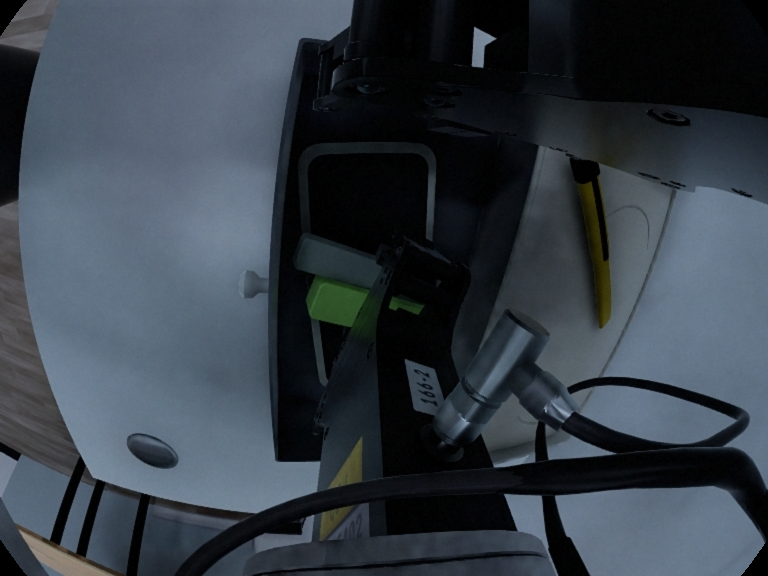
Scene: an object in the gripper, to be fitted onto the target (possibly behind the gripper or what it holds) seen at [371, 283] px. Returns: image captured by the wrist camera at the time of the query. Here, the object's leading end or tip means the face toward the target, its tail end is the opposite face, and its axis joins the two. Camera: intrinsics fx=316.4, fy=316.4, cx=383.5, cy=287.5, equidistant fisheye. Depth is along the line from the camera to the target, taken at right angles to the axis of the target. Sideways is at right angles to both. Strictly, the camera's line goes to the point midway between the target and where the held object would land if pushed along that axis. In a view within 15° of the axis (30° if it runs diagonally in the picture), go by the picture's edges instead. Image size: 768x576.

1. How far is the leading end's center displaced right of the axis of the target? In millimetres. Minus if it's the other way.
0
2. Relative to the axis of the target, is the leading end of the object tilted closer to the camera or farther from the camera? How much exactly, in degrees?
Closer, 5°
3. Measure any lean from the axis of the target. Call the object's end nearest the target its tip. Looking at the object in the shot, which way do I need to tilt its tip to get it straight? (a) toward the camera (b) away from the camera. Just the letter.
b
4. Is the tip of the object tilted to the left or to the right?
The tip is tilted to the left.
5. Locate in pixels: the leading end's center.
x=375, y=289
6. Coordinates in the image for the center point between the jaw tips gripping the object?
x=375, y=292
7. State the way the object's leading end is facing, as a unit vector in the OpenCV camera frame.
[-0.32, -0.46, 0.83]
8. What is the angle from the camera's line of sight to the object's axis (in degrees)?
34°
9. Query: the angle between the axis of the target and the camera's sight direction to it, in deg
27°
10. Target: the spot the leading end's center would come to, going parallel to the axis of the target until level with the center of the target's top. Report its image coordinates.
x=372, y=284
